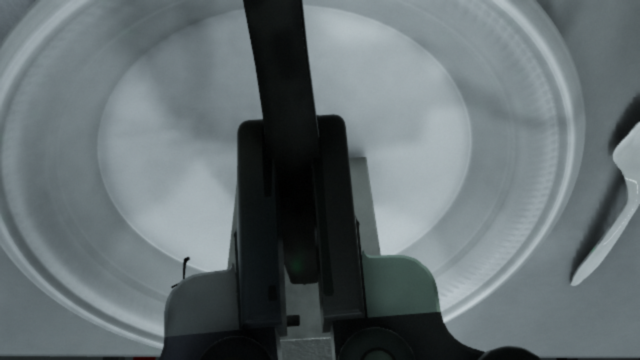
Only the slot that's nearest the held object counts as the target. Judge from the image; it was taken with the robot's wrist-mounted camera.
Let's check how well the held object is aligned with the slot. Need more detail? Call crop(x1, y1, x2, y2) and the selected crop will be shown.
crop(210, 170, 400, 360)
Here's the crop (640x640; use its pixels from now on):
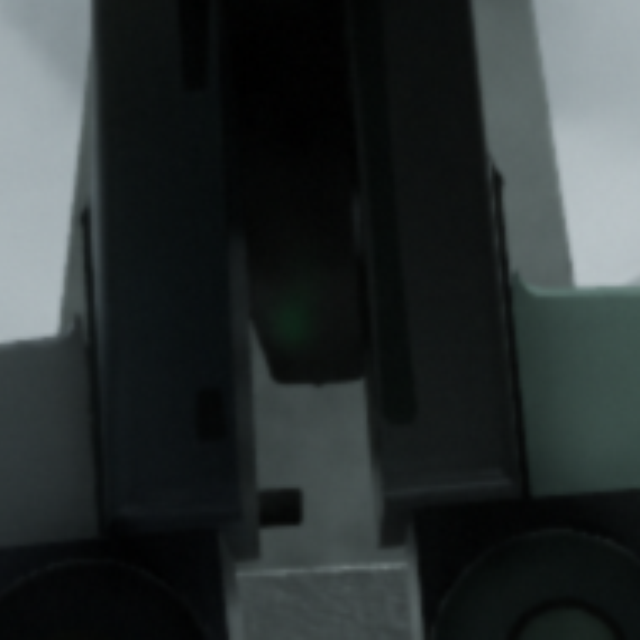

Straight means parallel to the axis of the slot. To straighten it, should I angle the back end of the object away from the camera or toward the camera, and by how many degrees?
Away from the camera, 15 degrees

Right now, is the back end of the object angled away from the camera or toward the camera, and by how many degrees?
Toward the camera, 15 degrees

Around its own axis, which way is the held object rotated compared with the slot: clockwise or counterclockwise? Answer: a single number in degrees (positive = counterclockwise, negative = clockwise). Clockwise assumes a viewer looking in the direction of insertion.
-1

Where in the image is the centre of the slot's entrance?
(239, 510)

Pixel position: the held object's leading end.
(318, 375)

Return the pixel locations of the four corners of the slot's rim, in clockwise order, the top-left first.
(177, 494), (302, 487), (302, 526), (175, 533)

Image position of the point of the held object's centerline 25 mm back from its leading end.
(303, 257)

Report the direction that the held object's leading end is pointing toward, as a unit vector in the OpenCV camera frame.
[0.02, 0.51, 0.86]

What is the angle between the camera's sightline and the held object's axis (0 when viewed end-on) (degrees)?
20

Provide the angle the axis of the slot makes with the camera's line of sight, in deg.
32

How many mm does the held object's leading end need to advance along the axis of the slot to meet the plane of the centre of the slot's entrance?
19.6 mm

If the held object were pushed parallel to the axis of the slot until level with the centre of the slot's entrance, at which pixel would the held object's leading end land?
(333, 498)
